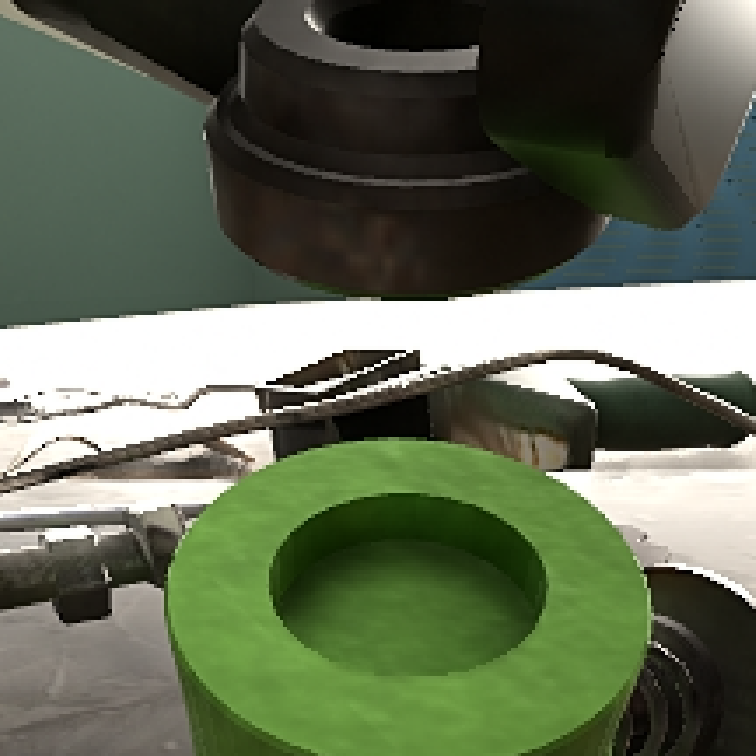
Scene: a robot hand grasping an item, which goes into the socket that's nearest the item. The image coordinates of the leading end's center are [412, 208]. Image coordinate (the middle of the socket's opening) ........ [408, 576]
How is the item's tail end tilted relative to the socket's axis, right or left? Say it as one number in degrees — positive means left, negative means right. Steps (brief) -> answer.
Leading end at [412, 208]
10 mm back along its center line: [419, 13]
If it were straight, that would be at [423, 10]
The difference has a component of 4.5 px left
At about 17.79 px/mm, that's 4.5 / 17.79 = 0.3 mm
Its tail end leans asin(0.3 / 10) = 2° that way, so its leading end points right
Answer: 2
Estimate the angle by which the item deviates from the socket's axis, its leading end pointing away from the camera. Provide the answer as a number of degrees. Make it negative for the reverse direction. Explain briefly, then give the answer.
If it were straight, the item would be seen about 70° from end-on
It's seen about 67° from end-on
Its tail end leans 70 - 67 = 3° towards the camera, so its leading end points away from the camera
Answer: 3
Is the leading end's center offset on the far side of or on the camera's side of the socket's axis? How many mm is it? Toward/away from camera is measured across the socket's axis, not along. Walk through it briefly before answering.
Leading end at [412, 208], socket at [408, 576]
Gap along the axis ≈ 30.8 mm
Pushed straight in, it lands at [392, 570]
Its miss has a component of 5.2 px away from the camera
Scale that way ≈ 7.1 px/mm
Offset = 5.2 / 7.1 = 0.7 mm
Answer: 0.7 mm to the far side
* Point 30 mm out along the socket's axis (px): [435, 228]
